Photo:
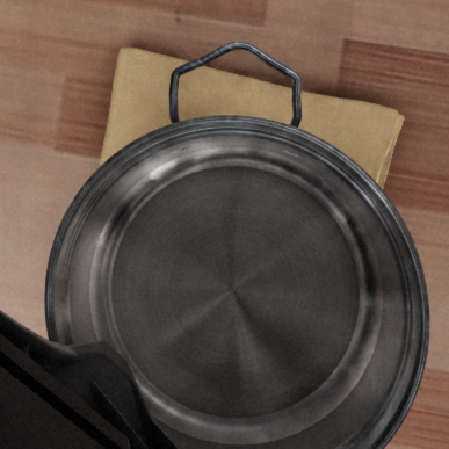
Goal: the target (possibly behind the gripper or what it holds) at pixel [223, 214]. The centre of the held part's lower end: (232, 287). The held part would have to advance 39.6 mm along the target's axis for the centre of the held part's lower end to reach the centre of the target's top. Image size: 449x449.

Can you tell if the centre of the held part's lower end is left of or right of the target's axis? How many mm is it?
2 mm right
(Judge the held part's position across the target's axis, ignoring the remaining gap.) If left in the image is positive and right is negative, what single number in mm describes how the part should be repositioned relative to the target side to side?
+2 mm
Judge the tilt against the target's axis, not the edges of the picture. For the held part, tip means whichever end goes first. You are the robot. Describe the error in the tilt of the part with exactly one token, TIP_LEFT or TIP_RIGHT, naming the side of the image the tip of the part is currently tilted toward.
TIP_RIGHT
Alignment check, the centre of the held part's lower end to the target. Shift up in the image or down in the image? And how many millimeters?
19 mm up
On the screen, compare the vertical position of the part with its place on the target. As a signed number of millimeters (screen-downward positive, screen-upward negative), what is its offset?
+19 mm
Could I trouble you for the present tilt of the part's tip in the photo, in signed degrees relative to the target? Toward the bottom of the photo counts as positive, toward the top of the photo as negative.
+6°
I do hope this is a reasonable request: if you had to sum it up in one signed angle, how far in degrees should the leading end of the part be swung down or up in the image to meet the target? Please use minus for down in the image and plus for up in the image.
+6°
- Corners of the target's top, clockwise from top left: (124, 42), (400, 111), (327, 389), (55, 314)
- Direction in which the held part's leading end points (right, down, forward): [0.10, 0.10, 0.99]
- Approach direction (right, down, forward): [0.05, 0.00, 1.00]
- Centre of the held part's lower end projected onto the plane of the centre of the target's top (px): (229, 264)
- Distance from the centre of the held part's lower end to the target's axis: 19 mm
